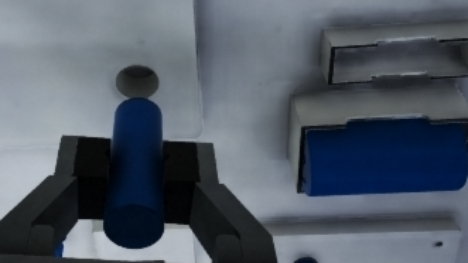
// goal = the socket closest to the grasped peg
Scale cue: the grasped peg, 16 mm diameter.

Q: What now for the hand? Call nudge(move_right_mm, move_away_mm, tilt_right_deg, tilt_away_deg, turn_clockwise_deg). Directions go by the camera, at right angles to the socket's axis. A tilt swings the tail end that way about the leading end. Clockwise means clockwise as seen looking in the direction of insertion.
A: nudge(-1.0, 9.9, 0, 6, 0)
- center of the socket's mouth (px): (137, 82)
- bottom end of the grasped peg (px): (138, 116)
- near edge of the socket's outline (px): (137, 65)
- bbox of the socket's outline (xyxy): [115, 65, 158, 99]
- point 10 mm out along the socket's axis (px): (136, 99)
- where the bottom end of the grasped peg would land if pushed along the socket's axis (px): (140, 62)
